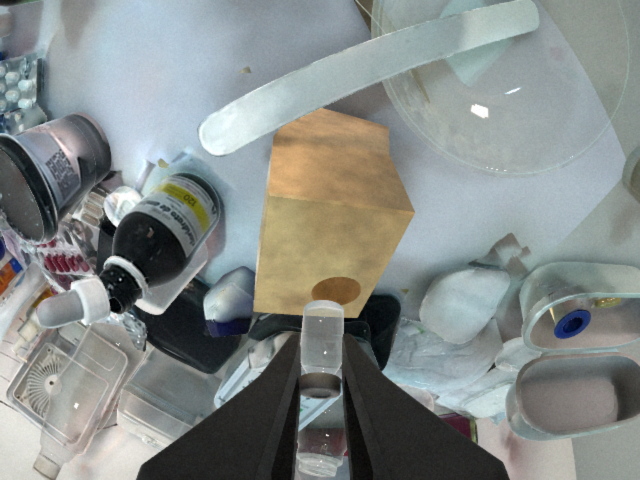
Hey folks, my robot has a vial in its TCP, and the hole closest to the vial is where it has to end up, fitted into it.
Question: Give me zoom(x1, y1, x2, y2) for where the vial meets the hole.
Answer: zoom(240, 260, 420, 440)
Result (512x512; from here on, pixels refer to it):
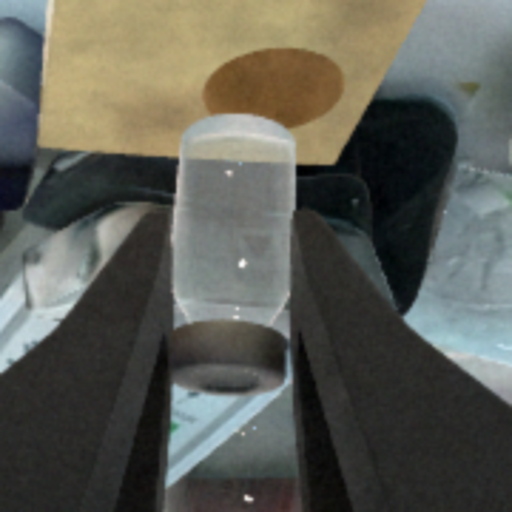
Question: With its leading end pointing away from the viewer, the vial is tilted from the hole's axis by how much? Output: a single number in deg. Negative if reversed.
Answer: 1
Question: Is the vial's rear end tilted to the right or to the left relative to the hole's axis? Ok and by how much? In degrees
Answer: 7° left
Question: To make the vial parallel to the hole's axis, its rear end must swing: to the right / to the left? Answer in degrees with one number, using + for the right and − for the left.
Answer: 7
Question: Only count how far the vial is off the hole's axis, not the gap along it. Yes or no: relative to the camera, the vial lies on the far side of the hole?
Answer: No
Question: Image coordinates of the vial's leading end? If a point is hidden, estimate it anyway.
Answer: (238, 146)
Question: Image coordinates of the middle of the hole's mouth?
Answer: (274, 92)
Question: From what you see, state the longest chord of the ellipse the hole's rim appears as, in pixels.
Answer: 143
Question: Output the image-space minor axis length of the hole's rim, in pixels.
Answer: 82
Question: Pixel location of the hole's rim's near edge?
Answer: (270, 48)
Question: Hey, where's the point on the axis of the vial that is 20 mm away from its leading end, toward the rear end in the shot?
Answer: (231, 276)
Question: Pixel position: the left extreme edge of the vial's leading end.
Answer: (181, 146)
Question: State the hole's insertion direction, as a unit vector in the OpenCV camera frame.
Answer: [-0.07, -0.71, 0.70]
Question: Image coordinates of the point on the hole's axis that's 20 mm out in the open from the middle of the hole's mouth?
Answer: (288, 208)
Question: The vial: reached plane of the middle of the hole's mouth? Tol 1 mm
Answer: no
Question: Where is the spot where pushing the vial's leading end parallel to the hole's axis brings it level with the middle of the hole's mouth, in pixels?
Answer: (231, 78)
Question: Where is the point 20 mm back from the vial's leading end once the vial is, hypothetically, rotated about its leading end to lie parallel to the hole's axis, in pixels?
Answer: (250, 276)
